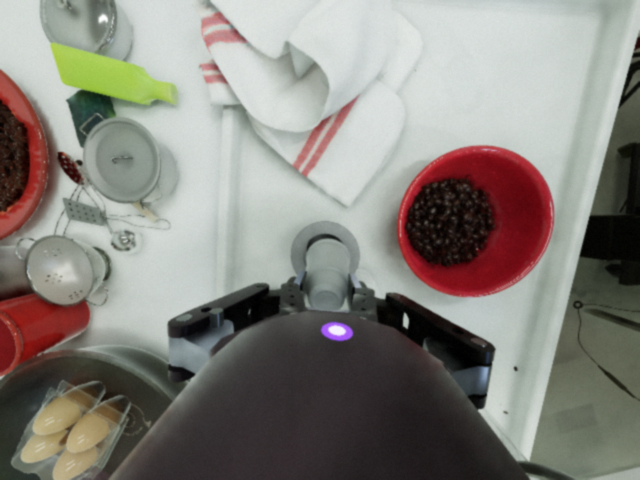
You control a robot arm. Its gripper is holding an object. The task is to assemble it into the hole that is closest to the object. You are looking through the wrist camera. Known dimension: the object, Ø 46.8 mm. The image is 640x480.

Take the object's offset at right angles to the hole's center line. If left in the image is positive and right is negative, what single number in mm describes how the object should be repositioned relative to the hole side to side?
+3.4 mm
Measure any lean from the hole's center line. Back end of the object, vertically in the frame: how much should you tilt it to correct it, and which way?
15°, up
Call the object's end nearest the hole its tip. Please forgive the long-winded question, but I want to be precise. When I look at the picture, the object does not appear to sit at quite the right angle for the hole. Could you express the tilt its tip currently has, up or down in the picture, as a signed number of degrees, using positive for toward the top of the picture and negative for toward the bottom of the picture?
+15°
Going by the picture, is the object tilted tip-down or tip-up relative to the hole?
tip-up
